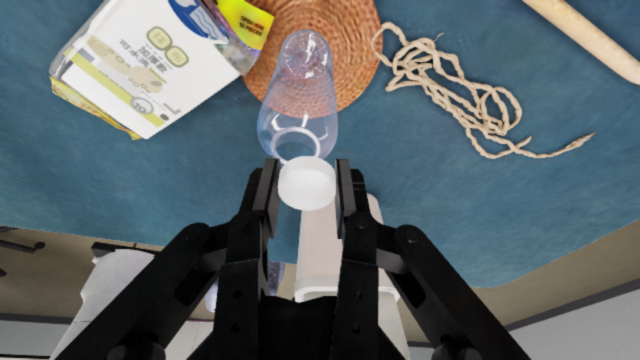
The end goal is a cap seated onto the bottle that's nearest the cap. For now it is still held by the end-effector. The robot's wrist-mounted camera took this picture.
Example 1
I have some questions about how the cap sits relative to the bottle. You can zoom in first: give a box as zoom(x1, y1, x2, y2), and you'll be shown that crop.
zoom(220, 80, 360, 220)
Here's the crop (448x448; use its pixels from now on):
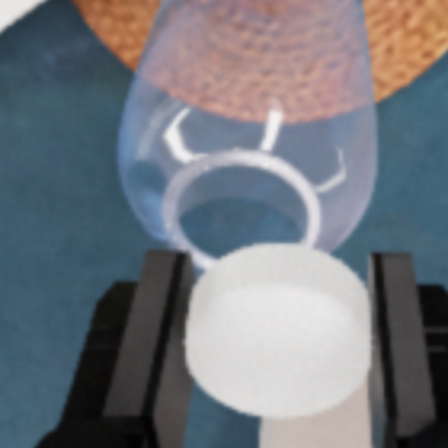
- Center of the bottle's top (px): [242, 220]
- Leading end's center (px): [281, 314]
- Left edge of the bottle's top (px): [160, 213]
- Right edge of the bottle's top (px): [322, 227]
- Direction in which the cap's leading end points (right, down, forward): [0.00, -0.68, 0.73]
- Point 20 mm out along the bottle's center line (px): [234, 292]
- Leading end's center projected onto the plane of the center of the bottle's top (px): [284, 232]
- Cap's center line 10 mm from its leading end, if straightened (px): [279, 357]
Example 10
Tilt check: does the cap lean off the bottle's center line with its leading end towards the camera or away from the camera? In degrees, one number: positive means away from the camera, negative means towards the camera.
2
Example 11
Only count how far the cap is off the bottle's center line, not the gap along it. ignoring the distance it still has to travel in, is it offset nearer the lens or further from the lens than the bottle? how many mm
further from the lens, 2.0 mm
